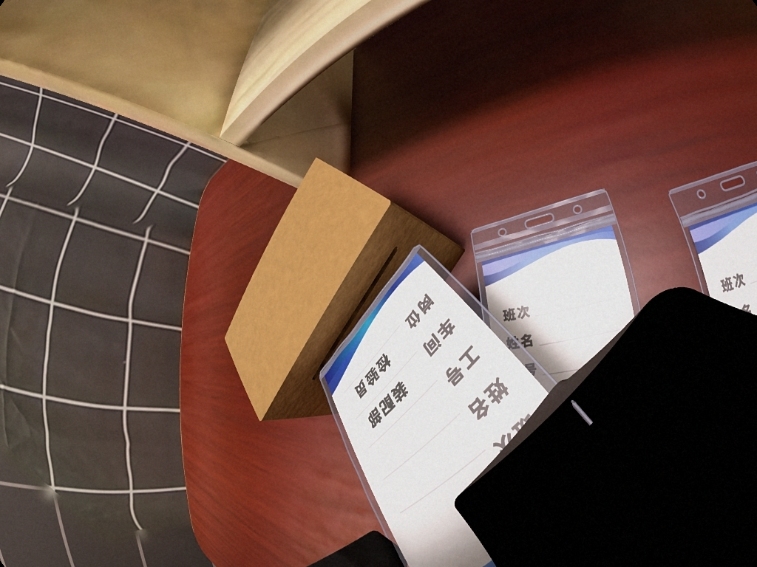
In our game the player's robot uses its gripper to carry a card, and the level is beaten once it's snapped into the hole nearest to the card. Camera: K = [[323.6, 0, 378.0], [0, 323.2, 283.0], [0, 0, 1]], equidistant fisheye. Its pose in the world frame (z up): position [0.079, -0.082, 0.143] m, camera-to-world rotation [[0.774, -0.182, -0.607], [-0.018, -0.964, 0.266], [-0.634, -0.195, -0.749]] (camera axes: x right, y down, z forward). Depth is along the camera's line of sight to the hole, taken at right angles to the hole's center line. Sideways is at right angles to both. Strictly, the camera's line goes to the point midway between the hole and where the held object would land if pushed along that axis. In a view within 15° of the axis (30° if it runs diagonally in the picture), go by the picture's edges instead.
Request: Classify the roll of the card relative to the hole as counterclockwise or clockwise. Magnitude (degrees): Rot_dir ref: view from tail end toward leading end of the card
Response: 1° clockwise

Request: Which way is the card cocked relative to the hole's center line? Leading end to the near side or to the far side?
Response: far side

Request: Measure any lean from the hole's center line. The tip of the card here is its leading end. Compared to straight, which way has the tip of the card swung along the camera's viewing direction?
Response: Away from the camera

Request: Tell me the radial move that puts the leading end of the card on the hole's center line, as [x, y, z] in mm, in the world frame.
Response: [-5.2, -5.4, -4.0]

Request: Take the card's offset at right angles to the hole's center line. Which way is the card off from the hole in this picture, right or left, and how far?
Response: Right, 5 mm

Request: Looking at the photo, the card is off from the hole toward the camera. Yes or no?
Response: Yes

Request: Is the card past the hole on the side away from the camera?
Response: No

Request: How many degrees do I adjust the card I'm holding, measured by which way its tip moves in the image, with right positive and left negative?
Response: -9°

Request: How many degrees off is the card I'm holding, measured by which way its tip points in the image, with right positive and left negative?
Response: 9°
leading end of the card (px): [363, 315]
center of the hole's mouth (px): [351, 319]
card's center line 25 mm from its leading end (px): [389, 360]
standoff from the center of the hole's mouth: 7 mm
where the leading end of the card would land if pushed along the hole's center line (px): [353, 303]
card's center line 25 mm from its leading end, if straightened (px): [402, 357]
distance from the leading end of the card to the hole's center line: 8 mm
